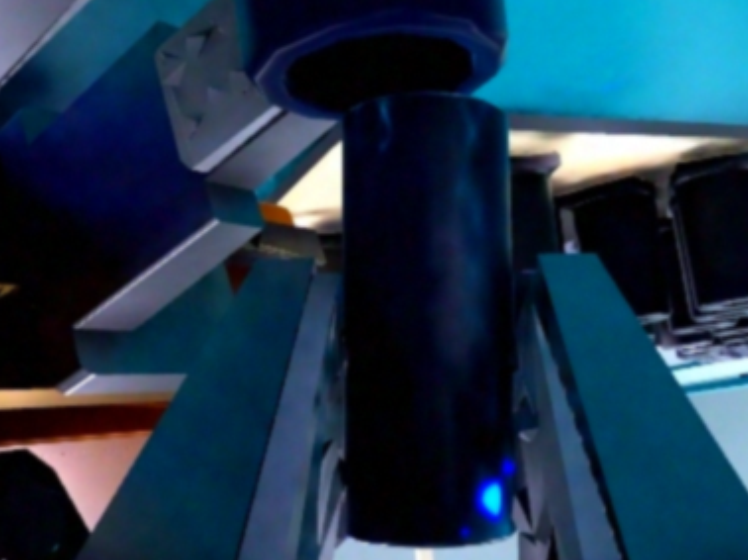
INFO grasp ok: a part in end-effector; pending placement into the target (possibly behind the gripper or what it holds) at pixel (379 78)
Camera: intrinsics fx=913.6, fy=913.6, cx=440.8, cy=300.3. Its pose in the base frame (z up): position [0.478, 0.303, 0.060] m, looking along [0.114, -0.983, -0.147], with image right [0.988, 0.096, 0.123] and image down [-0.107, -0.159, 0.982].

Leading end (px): (425, 117)
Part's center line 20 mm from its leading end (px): (429, 382)
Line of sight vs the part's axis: 72.5°
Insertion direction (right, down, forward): [-0.12, -0.98, 0.15]
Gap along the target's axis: 2.2 mm
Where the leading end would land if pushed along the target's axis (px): (421, 89)

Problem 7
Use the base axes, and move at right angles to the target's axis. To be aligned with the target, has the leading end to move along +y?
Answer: Yes

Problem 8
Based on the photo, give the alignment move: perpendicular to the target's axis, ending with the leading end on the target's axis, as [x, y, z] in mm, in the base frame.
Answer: [-3.3, 2.9, 0.0]

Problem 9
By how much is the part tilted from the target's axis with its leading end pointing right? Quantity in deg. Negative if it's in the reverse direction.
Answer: 6.1

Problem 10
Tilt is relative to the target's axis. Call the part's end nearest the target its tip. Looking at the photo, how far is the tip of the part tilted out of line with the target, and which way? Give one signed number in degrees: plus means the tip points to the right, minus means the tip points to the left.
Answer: 6.1°

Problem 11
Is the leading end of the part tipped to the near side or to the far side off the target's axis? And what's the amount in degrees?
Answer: 2.4° to the near side

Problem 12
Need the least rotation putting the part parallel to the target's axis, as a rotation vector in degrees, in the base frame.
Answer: [-3, 6, 0]

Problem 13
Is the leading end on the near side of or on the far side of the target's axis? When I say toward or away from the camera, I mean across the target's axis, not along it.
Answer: Far side

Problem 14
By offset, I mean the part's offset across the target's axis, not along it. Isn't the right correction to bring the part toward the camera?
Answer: Yes

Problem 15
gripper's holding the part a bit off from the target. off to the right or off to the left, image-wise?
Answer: to the right

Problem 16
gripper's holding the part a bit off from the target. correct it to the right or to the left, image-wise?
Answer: to the left
